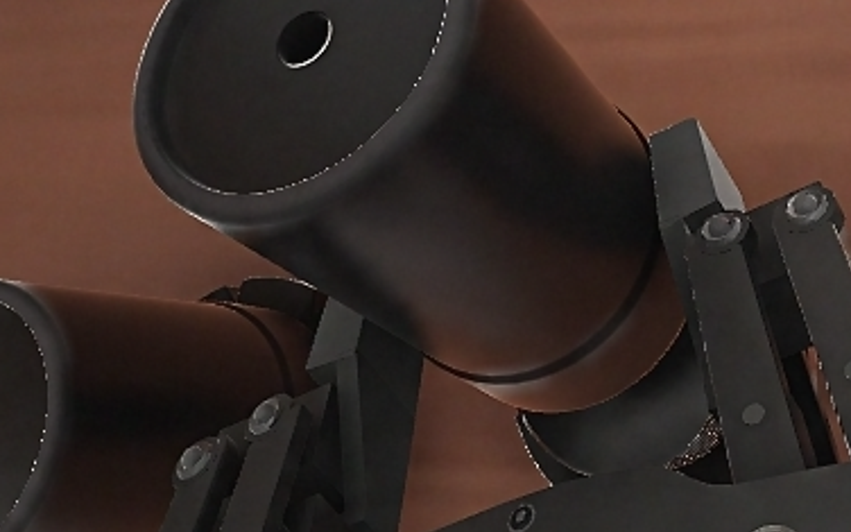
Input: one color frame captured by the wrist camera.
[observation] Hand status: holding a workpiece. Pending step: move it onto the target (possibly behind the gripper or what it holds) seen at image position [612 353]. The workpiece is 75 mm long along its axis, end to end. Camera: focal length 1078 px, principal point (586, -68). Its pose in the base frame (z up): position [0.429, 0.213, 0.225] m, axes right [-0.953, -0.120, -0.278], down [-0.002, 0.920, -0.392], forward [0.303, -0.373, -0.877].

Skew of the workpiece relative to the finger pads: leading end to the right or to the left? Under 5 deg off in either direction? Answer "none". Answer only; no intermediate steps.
none
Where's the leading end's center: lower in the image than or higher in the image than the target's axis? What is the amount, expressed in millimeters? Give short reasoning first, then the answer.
Leading end at (566, 263), target at (612, 353)
Gap along the axis ≈ 10.7 mm
Pushed straight on, it lands at (585, 271)
Its miss has a component of 69.7 px toward the top of the picture
Scale that way ≈ 6.59 px/mm
Offset = 69.7 / 6.59 = 10.6 mm
Final answer: Higher, 10.6 mm
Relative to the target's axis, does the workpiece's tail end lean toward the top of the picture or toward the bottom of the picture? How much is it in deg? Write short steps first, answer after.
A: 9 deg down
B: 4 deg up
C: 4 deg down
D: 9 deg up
Leading end at (566, 263)
50 mm back along its center line: (410, 130)
If it were straight, that would be at (436, 210)
The difference has a component of 70.8 px toward the top of the picture
At about 8.84 px/mm, that's 70.8 / 8.84 = 8.0 mm
Its tail end leans asin(8.0 / 50) = 9° that way, so its leading end points toward the bottom of the picture
Final answer: D
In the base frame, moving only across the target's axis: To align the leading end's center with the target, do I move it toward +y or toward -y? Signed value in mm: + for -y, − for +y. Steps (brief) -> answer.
Move toward the bottom of the picture ≈ 10.6 mm, along [0.17, 0.99, 0.00]
Move further from the camera ≈ -7.9 mm, along [0.99, -0.17, 0.00]
y: 10.6 × 0.99 + -7.9 × -0.17 = 11.8 mm
Final answer: -11.8
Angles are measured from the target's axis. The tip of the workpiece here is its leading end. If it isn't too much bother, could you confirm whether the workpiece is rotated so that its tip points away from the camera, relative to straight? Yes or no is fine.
No
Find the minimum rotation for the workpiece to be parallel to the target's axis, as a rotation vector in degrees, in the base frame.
[-11, -7, 0]
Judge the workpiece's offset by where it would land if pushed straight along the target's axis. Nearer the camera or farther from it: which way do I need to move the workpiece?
Nearer the camera.
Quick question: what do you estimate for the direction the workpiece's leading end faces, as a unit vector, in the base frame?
[-0.11, 0.18, -0.98]
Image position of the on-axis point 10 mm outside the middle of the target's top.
(595, 349)
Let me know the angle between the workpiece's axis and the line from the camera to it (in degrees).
29 deg
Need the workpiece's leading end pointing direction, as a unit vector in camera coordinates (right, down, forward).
[0.36, 0.55, 0.75]
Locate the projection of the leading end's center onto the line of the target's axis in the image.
(593, 349)
